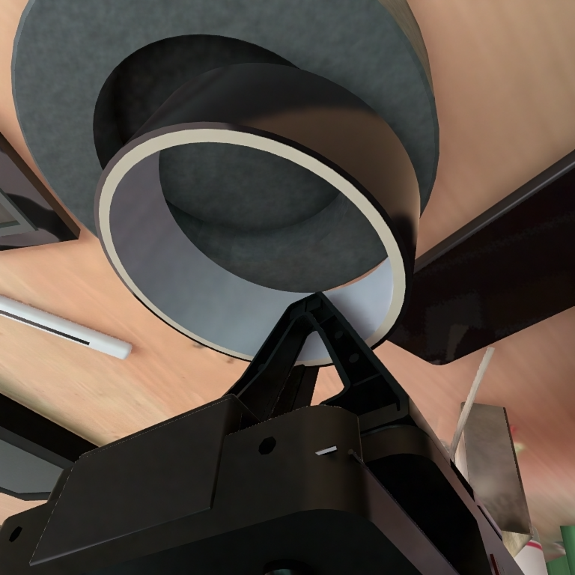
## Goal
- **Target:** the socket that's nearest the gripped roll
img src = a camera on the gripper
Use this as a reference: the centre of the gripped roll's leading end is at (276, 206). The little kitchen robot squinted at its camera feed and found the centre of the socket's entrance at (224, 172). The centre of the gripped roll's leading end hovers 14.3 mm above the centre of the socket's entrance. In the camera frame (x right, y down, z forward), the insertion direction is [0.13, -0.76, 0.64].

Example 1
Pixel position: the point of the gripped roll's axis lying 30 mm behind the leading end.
(245, 274)

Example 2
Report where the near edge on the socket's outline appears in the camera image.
(253, 43)

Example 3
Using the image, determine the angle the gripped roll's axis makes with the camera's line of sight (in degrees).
40°

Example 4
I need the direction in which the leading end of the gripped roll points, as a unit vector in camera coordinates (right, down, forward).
[0.25, -0.71, 0.65]

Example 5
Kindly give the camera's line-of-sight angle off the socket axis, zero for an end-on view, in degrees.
39°

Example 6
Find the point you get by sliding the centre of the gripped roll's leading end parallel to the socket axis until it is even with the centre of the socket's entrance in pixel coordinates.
(282, 177)

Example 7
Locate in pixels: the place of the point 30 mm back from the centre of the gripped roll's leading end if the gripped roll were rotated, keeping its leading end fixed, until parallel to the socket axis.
(260, 280)

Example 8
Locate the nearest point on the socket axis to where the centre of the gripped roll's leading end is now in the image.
(214, 200)

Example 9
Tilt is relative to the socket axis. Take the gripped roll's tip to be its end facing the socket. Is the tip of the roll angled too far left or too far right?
Too far right

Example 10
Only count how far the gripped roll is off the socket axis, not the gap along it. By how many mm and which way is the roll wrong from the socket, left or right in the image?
18.5 mm right
